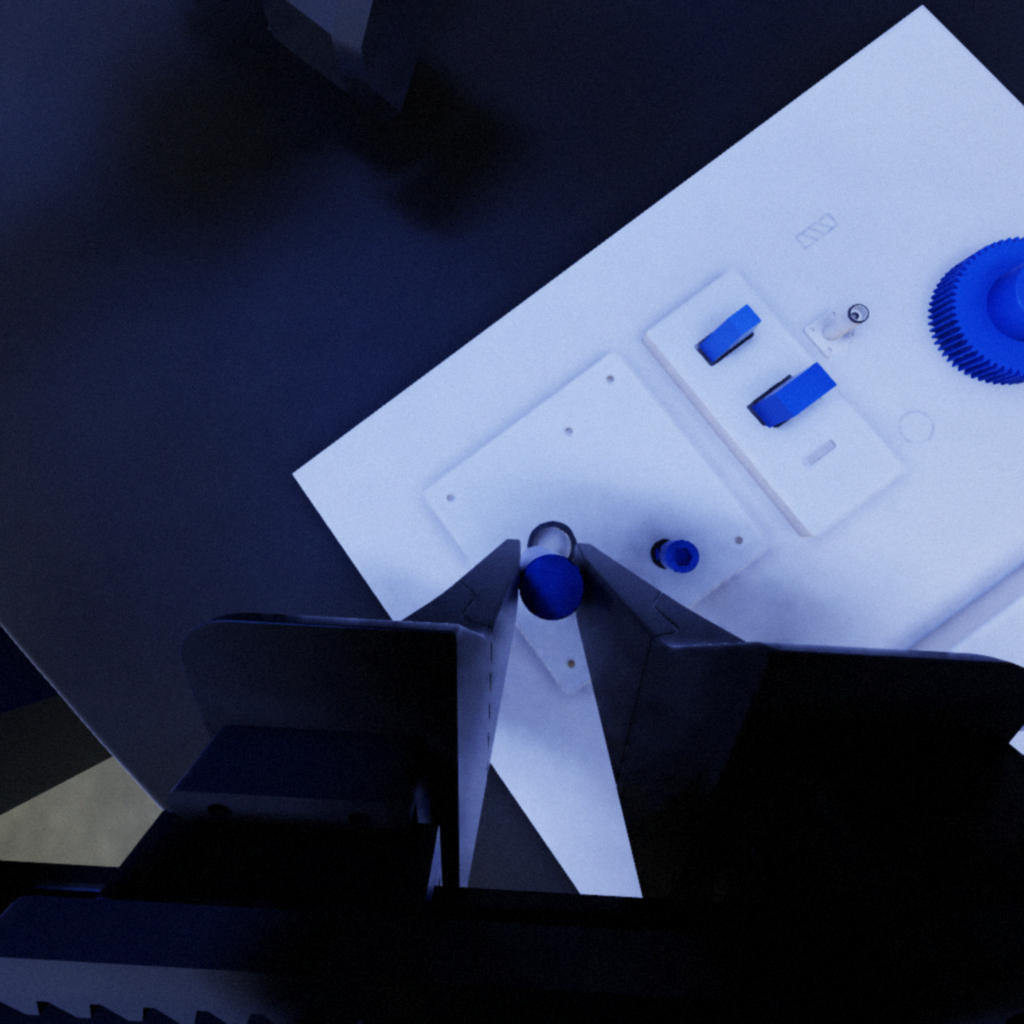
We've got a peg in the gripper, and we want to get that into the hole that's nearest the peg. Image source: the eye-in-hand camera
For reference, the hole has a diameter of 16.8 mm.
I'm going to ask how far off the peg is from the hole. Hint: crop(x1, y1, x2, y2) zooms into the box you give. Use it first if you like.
crop(460, 480, 600, 620)
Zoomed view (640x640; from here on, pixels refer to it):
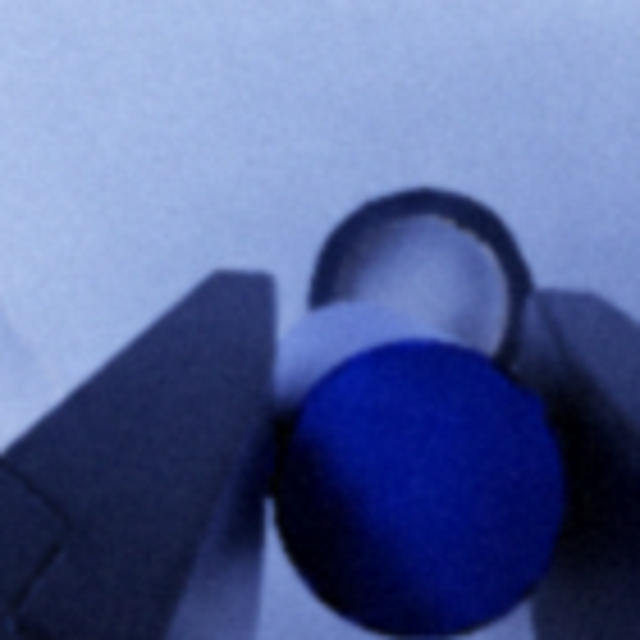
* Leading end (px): [357, 399]
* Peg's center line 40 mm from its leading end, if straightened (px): [367, 453]
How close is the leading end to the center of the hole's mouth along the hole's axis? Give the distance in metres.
Can't tell exactly from nearly end-on: roughly 0.020 to 0.038 m. A side view would settle it.
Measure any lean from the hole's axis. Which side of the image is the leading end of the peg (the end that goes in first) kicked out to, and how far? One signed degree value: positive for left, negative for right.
3°
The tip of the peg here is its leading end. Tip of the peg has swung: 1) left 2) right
1
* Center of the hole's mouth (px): [420, 303]
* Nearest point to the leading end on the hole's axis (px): [436, 311]
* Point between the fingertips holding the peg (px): [371, 356]
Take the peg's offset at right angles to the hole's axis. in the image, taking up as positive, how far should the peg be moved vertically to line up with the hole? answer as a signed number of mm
+7 mm
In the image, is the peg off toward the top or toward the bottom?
Bottom
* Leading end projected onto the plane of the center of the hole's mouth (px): [353, 377]
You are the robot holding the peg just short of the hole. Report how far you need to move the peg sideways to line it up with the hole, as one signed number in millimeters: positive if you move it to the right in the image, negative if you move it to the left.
+7 mm
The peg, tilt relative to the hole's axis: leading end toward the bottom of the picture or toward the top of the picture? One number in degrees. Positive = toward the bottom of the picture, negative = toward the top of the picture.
-1
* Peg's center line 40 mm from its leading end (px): [402, 463]
